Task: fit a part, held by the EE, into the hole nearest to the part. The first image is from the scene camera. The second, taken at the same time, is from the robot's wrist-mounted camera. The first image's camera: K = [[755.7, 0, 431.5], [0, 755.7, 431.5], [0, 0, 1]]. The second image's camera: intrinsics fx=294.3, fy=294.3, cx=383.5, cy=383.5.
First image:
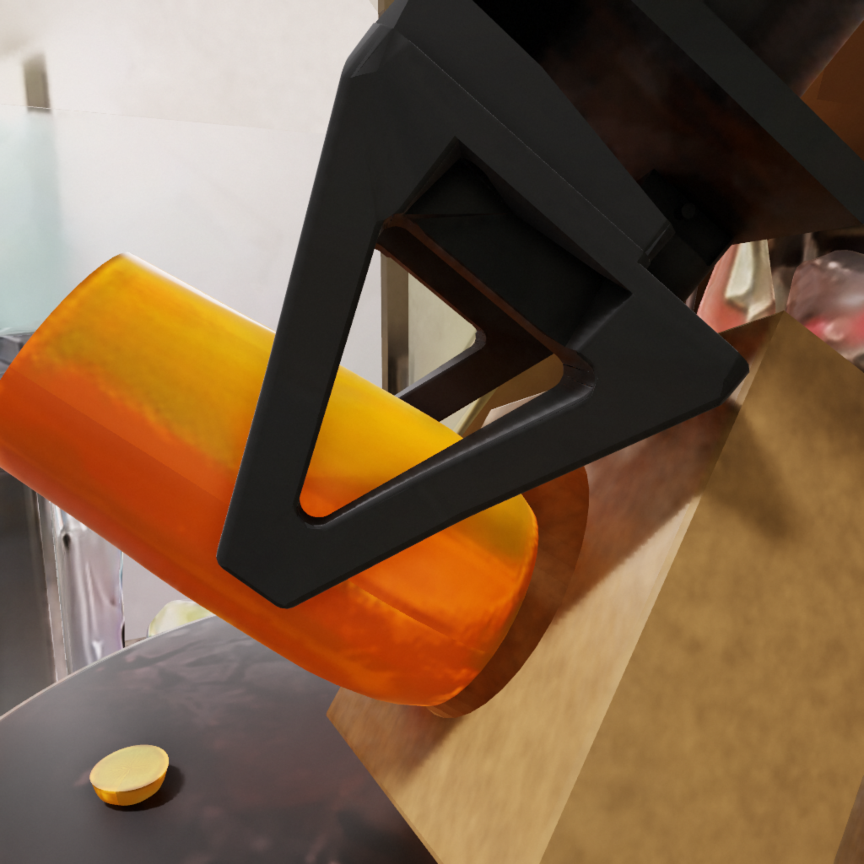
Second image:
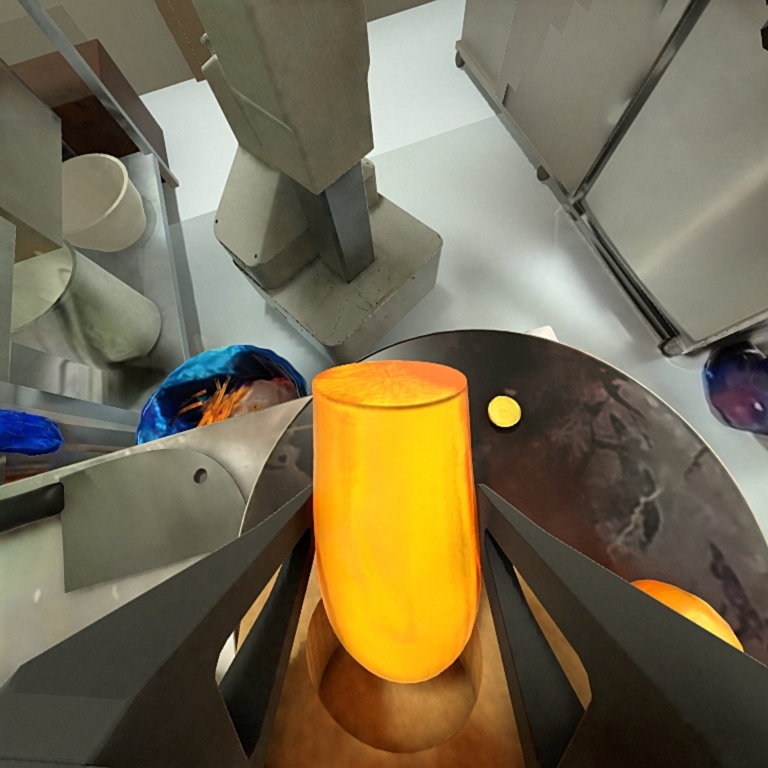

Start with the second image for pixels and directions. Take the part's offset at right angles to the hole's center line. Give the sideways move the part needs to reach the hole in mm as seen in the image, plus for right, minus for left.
-3.3 mm
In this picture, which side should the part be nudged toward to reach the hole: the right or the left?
It should be nudged toward the left.
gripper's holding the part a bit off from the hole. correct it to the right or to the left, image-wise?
to the left
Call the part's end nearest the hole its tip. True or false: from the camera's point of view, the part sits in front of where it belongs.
False
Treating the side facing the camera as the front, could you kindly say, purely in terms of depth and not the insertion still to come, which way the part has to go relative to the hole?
Toward the front
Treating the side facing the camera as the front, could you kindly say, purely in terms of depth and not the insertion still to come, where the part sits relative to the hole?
Behind it
